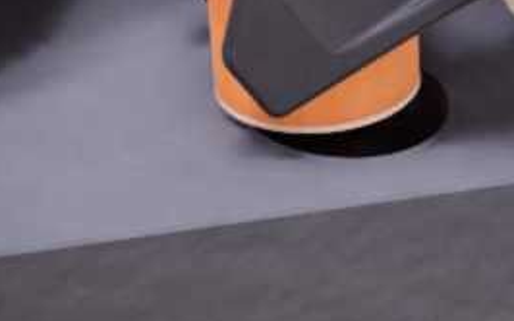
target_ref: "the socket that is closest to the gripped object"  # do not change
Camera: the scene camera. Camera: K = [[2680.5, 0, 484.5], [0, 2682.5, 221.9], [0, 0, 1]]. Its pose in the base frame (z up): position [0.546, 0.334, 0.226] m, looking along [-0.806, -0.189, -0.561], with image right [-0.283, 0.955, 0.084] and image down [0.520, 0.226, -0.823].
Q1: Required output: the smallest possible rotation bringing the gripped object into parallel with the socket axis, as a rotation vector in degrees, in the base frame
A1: [-7, 1, 0]
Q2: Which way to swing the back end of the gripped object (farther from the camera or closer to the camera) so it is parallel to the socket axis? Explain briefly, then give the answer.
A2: Lower end at (317, 84)
10 mm back along its center line: (313, 17)
If it were straight, that would be at (321, 19)
The difference has a component of 2.1 px farther from the camera
At about 3.83 px/mm, that's 2.1 / 3.83 = 0.5 mm
Its back end leans asin(0.5 / 10) = 3° that way, so its lower end points closer to the camera
=> Closer
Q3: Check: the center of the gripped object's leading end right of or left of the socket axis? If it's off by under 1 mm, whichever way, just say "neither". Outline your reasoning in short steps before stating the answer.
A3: Lower end at (317, 84), socket at (343, 99)
Gap along the axis ≈ 1.9 mm
Pushed straight in, it lands at (317, 96)
Its miss has a component of 26.4 px left
Scale that way ≈ 7.5 px/mm
Offset = 26.4 / 7.5 = 3.5 mm
=> Left
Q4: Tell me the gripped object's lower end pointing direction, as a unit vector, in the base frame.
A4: [0.02, 0.12, -0.99]
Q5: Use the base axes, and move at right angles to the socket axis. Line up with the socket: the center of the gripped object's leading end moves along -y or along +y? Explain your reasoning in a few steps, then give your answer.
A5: Move right ≈ 3.5 mm, along [-0.30, 0.95, 0.00]
Move farther from the camera ≈ -0.4 mm, along [-0.95, -0.30, 0.00]
y: 3.5 × 0.95 + -0.4 × -0.3 = 3.4 mm
=> +y
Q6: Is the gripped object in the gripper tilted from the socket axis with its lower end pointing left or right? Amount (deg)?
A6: Right, 6°
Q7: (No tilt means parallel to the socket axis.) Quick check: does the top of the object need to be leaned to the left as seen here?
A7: No.
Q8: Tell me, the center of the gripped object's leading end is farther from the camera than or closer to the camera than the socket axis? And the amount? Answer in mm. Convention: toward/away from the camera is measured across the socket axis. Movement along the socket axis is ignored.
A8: Farther, 0.4 mm
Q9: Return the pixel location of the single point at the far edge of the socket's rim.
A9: (346, 45)
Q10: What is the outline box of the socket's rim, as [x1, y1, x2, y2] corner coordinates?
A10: [236, 44, 448, 158]
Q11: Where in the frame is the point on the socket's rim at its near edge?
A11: (340, 157)
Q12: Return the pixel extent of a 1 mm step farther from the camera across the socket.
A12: 4.0
